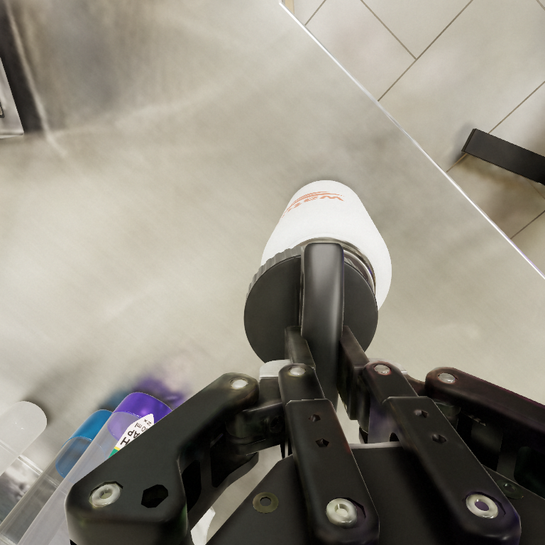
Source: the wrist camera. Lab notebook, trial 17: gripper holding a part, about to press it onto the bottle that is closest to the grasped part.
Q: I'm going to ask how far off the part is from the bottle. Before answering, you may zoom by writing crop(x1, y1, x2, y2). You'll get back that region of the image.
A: crop(200, 180, 410, 390)
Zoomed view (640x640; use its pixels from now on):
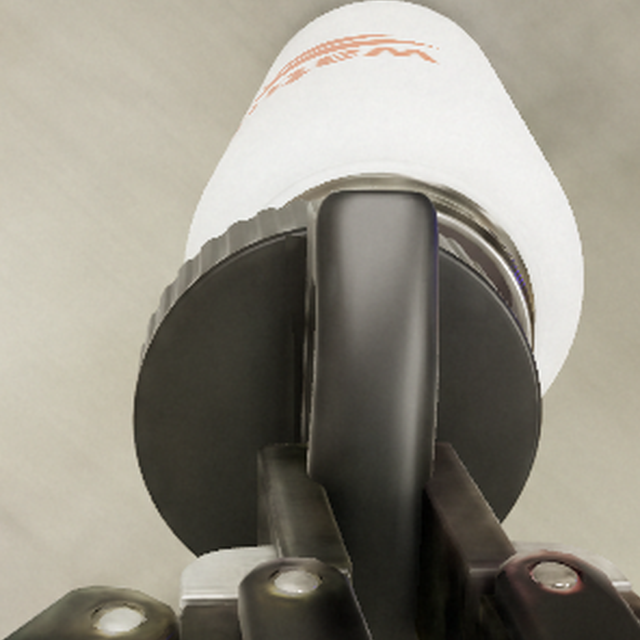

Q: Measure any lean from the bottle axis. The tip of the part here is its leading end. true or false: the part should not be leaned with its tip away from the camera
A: true

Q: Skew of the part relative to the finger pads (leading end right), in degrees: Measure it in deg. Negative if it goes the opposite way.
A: 3.1

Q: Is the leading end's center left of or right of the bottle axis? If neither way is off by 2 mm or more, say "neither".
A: left

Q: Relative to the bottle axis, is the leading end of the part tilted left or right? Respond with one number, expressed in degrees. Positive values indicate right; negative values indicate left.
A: -7.4
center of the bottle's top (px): (379,346)
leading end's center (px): (326,382)
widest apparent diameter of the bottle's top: 302 px
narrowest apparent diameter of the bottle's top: 277 px
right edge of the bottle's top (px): (533,355)
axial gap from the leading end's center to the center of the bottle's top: 21.8 mm
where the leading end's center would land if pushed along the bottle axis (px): (331,338)
